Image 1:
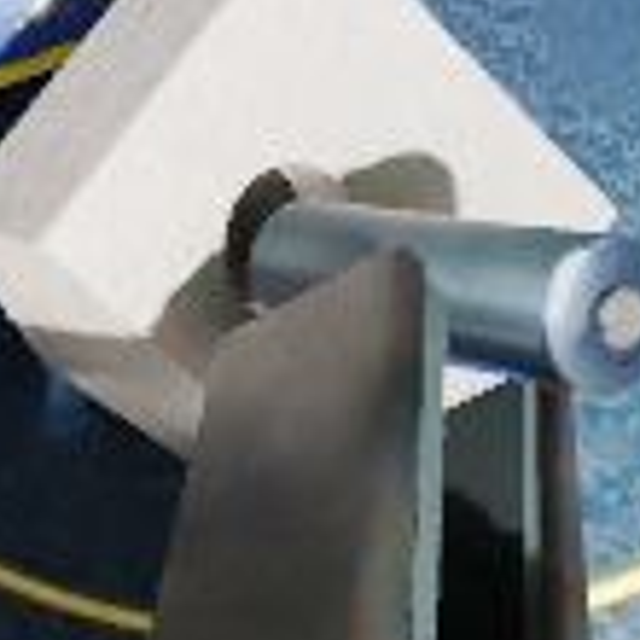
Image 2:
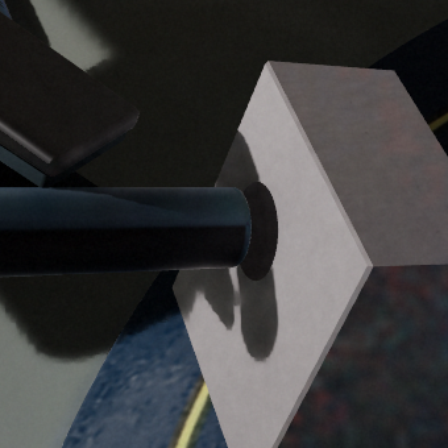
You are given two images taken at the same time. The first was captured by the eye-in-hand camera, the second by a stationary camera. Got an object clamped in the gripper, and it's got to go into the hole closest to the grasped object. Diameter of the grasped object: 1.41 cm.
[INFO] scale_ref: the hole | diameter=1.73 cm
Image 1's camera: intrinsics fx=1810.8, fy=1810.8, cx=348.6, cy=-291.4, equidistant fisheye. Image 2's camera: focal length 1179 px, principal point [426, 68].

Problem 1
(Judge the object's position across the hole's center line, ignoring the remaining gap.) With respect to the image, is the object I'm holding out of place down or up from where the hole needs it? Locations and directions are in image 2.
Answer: up
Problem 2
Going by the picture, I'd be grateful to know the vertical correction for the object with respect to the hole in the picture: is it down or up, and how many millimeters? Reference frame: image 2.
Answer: Down, 0.7 mm
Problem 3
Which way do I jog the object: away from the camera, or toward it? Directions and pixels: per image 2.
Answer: toward
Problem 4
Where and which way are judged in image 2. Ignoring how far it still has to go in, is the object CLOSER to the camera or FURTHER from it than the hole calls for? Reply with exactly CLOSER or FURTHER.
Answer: FURTHER
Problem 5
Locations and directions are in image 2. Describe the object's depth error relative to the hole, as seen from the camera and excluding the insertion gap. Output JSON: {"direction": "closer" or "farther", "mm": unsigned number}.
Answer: {"direction": "farther", "mm": 2.1}
